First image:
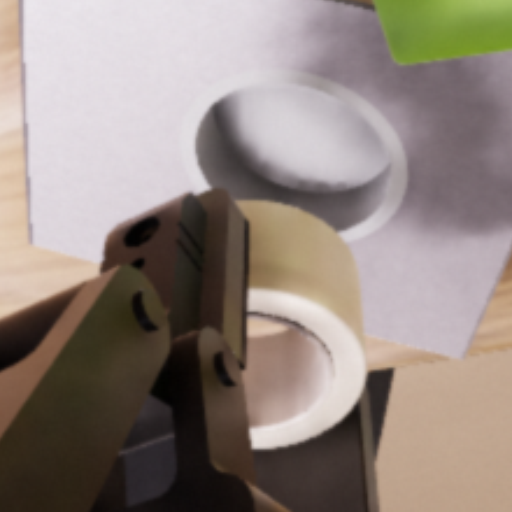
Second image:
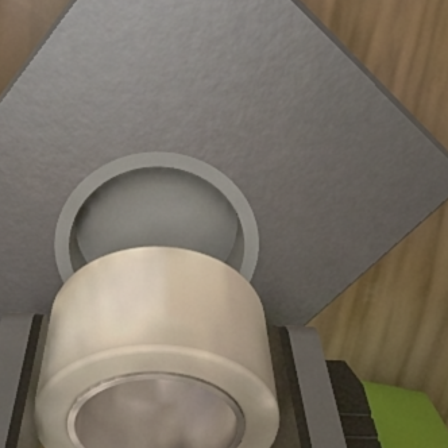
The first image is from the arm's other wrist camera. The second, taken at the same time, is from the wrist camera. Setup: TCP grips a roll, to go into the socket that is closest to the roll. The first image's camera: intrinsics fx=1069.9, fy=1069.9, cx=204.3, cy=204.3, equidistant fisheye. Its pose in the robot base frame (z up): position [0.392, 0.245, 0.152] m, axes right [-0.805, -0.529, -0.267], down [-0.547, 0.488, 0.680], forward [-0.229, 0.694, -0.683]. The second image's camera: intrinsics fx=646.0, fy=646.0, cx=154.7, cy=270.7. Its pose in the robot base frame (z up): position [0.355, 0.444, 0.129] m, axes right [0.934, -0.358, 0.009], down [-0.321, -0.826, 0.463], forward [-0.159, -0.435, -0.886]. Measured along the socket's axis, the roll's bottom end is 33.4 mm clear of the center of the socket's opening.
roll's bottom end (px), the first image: (250, 284)
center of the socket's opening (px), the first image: (291, 163)
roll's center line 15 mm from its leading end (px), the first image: (249, 342)
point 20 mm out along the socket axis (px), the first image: (269, 232)
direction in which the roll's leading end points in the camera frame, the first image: [0.05, -0.61, 0.79]
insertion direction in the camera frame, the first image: [0.27, -0.68, 0.68]
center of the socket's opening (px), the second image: (156, 250)
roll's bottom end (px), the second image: (157, 325)
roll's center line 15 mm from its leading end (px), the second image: (156, 390)
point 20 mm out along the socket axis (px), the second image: (157, 293)
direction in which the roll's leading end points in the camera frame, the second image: [0.01, -0.67, 0.74]
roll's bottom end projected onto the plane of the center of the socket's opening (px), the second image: (155, 248)
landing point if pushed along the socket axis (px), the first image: (289, 165)
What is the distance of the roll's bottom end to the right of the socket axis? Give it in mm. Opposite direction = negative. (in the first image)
-0.3
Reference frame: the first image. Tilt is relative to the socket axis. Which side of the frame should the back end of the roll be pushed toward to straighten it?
Left
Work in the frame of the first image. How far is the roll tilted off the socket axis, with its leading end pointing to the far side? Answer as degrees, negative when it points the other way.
10
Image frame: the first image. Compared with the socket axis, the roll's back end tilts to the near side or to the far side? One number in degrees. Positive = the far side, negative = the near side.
-10
